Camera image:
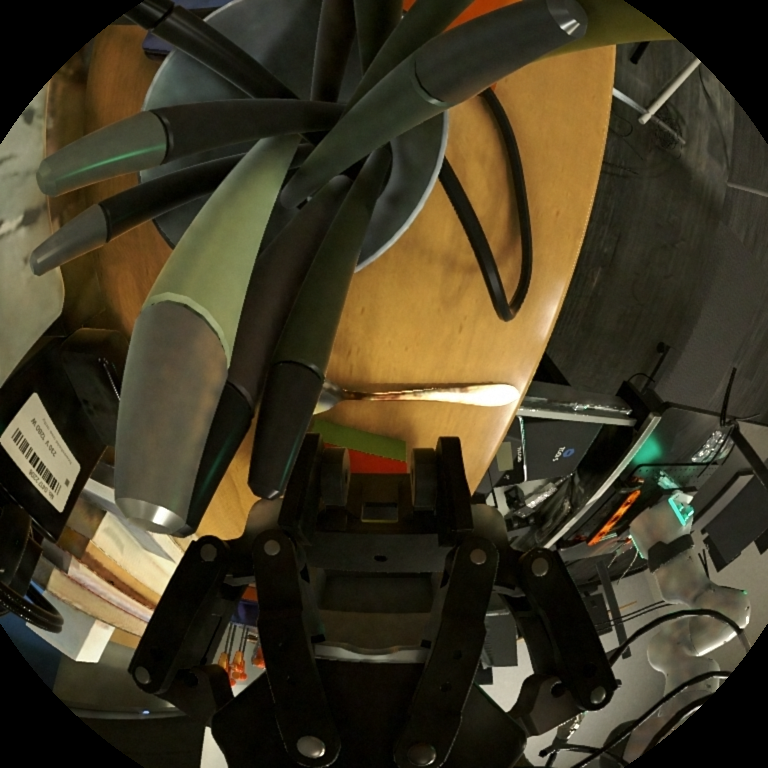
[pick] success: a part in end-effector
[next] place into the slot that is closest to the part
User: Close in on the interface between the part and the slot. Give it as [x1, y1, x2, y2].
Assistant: [280, 380, 550, 650]
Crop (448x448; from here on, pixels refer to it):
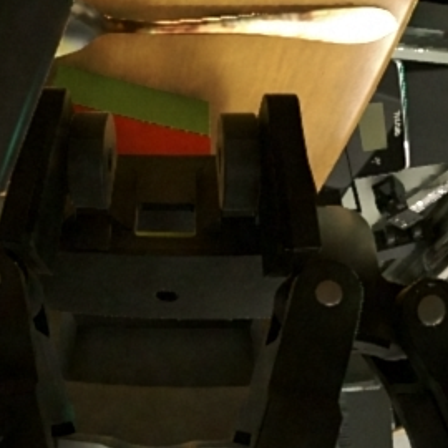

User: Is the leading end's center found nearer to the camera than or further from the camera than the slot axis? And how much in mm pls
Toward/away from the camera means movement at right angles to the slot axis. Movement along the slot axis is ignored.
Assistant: further, 4.6 mm

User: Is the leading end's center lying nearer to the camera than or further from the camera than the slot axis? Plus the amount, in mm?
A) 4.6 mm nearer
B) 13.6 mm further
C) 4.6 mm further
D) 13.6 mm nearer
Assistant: C
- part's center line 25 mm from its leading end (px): (166, 216)
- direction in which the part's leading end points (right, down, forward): [0.01, 0.90, 0.45]
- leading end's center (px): (167, 270)

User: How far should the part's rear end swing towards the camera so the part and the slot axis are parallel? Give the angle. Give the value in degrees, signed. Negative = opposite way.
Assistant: +8.8

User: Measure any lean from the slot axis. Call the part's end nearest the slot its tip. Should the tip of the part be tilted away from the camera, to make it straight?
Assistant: Yes
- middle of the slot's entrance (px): (161, 344)
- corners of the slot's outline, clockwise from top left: (64, 297), (260, 300), (267, 384), (53, 380)
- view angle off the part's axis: 34.4°
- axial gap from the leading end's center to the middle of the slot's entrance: 58.1 mm

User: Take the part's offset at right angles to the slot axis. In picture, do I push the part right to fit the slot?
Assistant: No

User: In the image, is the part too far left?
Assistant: No
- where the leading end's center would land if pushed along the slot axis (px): (169, 332)
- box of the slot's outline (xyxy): [53, 297, 267, 384]

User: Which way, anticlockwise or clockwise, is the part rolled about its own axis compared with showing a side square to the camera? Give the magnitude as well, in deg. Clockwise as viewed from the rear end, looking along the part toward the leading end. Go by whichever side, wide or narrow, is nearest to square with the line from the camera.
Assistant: clockwise, 2.6°
